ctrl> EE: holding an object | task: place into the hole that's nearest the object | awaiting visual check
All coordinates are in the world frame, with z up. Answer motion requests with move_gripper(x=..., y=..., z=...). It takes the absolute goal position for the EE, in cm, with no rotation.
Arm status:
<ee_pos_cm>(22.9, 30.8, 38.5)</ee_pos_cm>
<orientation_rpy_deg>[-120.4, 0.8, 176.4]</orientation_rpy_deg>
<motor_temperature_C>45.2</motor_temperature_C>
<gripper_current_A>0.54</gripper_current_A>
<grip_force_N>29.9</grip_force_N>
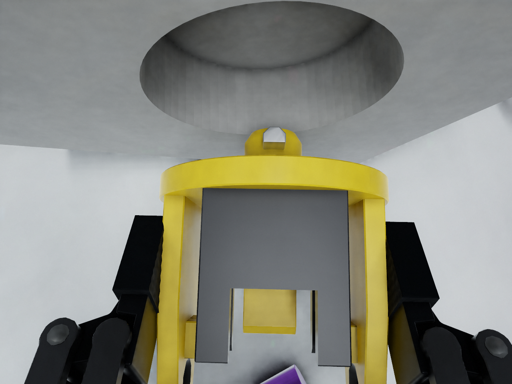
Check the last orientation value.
[-120.4, 0.8, 176.4]

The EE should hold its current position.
move_gripper(x=22.9, y=30.8, z=38.5)
